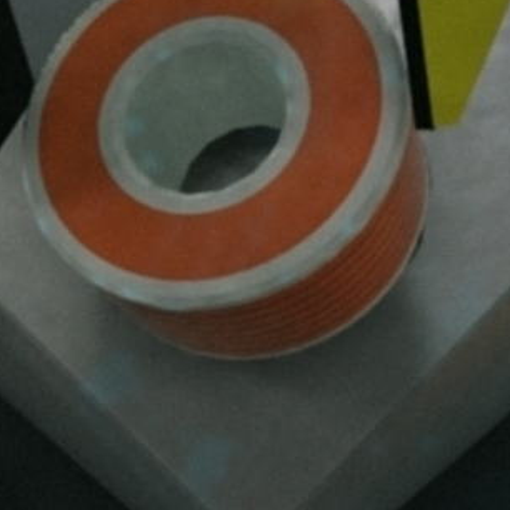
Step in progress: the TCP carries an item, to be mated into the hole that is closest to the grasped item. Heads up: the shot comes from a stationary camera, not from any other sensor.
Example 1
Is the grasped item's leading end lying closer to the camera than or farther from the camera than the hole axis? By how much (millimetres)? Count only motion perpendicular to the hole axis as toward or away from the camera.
7.1 mm closer

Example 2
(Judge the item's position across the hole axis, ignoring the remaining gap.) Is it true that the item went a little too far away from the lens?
No

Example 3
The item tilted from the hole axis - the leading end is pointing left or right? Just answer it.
right

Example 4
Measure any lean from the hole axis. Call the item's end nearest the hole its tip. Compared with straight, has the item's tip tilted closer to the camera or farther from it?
Farther from the camera.

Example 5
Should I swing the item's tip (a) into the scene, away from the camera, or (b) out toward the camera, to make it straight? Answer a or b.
b
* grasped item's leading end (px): (251, 194)
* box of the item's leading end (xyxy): [93, 44, 428, 361]
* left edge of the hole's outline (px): (84, 198)
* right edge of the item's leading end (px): (427, 163)
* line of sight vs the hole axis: 31.4°
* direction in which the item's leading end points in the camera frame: [0.35, 0.36, 0.87]
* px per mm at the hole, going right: 7.2
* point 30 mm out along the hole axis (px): (242, 46)
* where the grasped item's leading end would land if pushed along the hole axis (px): (254, 227)
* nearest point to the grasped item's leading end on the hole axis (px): (251, 147)
